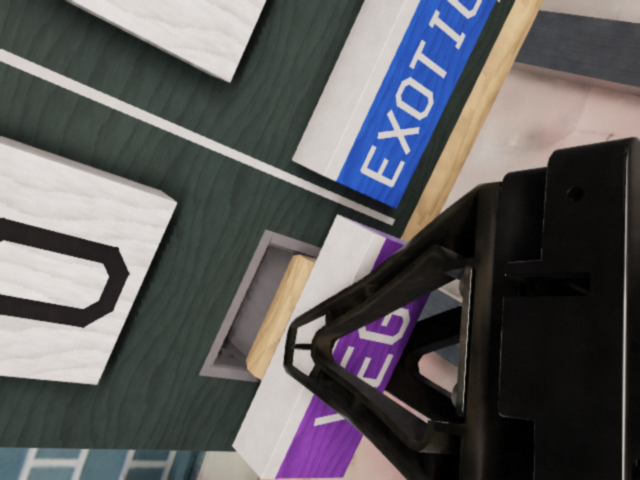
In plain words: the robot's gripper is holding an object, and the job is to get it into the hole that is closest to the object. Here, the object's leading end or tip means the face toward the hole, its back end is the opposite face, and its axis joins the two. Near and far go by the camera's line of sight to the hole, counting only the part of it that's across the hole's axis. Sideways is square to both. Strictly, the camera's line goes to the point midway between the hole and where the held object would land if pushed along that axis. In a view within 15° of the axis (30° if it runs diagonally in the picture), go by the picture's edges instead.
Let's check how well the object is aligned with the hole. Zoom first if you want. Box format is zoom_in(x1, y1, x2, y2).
zoom_in(200, 210, 410, 420)
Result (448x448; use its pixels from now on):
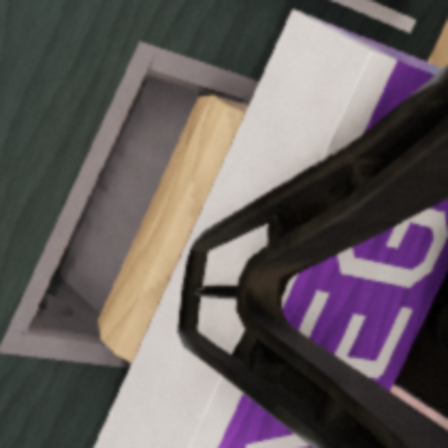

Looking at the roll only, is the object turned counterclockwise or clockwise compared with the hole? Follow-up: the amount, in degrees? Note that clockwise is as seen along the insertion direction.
0°

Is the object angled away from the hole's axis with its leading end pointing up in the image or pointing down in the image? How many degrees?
down, 1°

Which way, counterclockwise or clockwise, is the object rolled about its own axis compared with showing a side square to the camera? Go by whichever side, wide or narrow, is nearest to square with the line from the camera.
counterclockwise

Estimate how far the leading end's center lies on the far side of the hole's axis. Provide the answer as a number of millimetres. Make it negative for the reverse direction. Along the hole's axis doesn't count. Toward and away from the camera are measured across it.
5.7

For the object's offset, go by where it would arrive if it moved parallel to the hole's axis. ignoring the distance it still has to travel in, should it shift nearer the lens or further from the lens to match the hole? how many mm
nearer the lens, 5.7 mm

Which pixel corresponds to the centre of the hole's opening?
[139, 214]

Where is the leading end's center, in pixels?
[184, 217]

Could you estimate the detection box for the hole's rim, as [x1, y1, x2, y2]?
[29, 72, 244, 344]

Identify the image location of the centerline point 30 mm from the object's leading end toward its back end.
[308, 311]

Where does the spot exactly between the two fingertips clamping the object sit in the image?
[290, 312]

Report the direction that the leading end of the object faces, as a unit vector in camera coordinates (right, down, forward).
[-0.60, -0.35, 0.72]

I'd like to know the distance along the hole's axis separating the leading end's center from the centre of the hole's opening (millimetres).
2.2 mm

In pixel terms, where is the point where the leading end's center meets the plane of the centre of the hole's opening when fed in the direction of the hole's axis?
[176, 211]

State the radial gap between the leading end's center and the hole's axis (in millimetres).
6.9 mm
